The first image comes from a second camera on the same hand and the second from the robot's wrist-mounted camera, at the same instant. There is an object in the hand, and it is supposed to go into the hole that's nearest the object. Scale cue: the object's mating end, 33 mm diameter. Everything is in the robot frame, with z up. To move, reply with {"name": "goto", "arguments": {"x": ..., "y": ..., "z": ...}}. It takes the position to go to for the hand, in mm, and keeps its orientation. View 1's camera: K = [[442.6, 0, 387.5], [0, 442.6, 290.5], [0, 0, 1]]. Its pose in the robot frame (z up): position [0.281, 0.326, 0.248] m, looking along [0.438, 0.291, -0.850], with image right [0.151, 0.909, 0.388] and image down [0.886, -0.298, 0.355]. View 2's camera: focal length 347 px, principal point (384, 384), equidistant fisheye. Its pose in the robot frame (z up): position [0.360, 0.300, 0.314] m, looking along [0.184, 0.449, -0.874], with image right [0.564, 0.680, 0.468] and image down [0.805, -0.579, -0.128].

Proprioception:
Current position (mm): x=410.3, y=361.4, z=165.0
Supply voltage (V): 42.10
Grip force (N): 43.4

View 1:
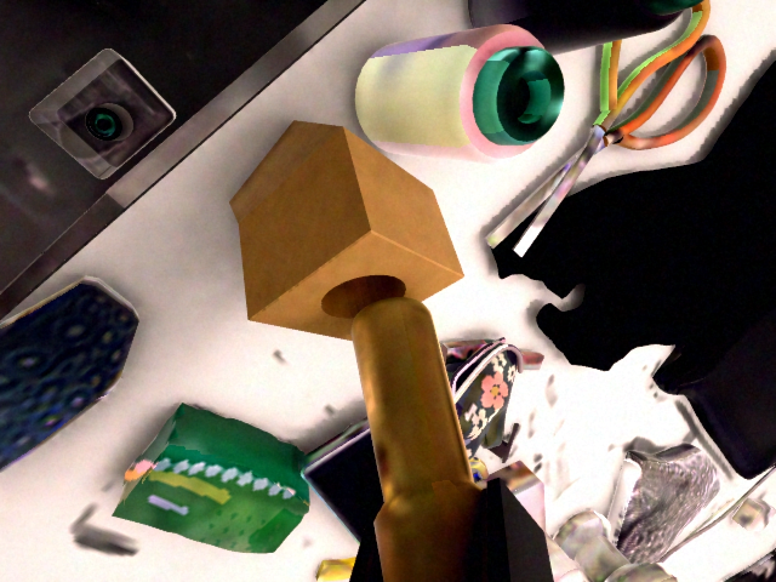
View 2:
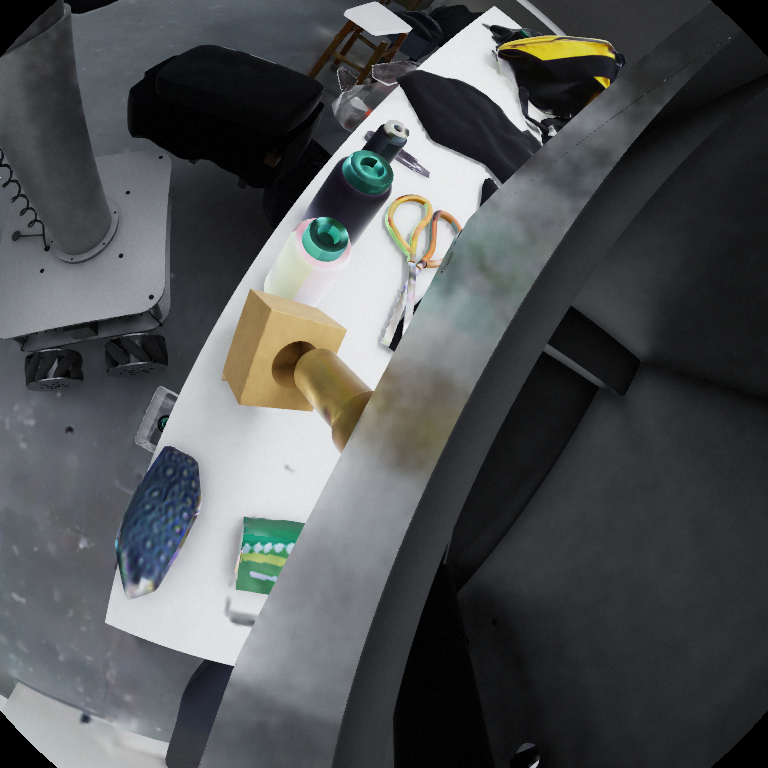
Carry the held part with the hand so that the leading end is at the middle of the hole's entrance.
{"name": "goto", "arguments": {"x": 399.1, "y": 353.5, "z": 160.2}}
